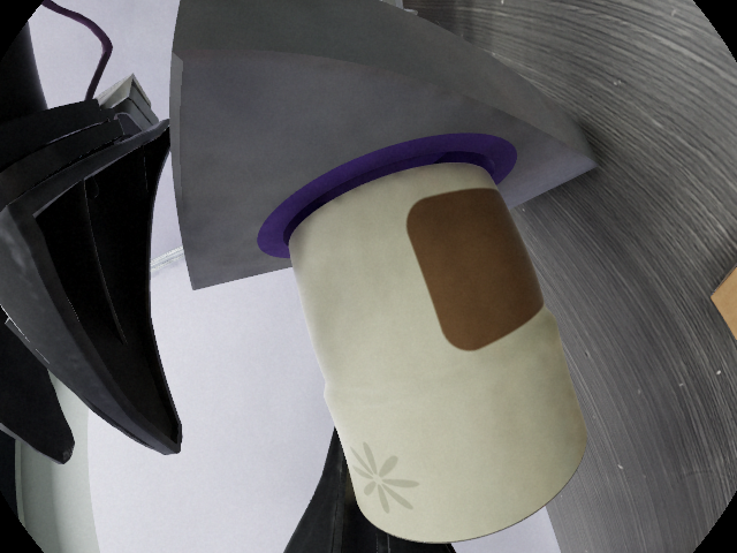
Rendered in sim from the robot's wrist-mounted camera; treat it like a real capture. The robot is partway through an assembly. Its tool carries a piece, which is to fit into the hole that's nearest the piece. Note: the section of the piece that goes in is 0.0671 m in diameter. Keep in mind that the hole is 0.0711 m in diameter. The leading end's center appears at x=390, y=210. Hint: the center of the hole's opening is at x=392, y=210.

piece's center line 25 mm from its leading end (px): x=417, y=288
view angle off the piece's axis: 74.0°
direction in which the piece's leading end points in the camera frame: [-0.31, -0.95, 0.09]
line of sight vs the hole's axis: 74.4°
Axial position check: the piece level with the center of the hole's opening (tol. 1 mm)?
yes
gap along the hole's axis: 1 mm
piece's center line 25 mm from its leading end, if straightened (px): x=418, y=287
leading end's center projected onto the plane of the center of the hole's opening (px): x=389, y=207
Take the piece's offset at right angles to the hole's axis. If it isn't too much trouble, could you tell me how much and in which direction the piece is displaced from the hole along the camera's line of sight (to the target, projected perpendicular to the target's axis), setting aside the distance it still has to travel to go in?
4 mm toward the camera
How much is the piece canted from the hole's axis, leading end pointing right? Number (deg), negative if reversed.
0.8
